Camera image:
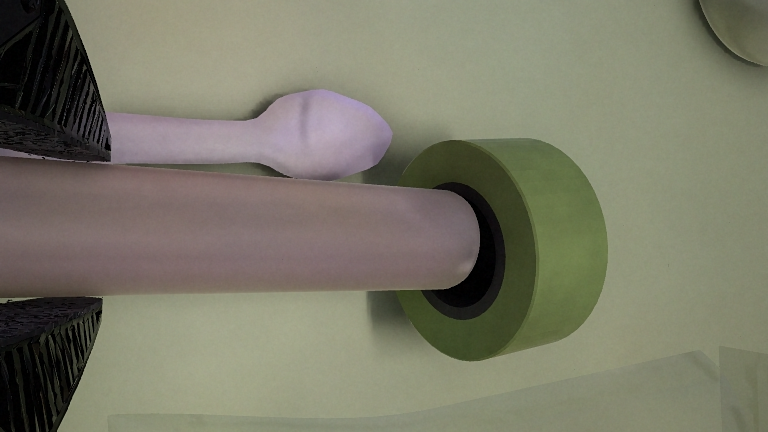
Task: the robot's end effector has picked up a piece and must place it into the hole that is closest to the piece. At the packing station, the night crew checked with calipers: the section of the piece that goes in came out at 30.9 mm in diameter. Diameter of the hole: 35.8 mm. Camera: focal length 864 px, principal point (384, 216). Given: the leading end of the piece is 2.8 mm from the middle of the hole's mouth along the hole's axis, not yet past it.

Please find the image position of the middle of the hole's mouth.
(454, 251)
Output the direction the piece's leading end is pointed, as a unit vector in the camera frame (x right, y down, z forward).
[0.78, 0.04, 0.63]
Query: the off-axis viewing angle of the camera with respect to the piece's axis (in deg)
47 deg
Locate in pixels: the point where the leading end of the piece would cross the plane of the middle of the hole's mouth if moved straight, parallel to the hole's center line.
(454, 238)
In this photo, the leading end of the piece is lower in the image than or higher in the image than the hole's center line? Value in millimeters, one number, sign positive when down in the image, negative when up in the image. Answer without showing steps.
-3.7
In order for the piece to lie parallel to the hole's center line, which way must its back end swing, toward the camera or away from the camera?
Away
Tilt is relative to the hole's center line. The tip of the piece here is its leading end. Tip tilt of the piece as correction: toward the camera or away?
As correction, the tip should be tilted 2° toward the camera.
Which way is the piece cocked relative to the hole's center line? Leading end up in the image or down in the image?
Down
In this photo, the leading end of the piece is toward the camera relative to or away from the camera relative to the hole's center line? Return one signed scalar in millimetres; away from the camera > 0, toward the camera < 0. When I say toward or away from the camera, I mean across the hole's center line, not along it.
-1.0
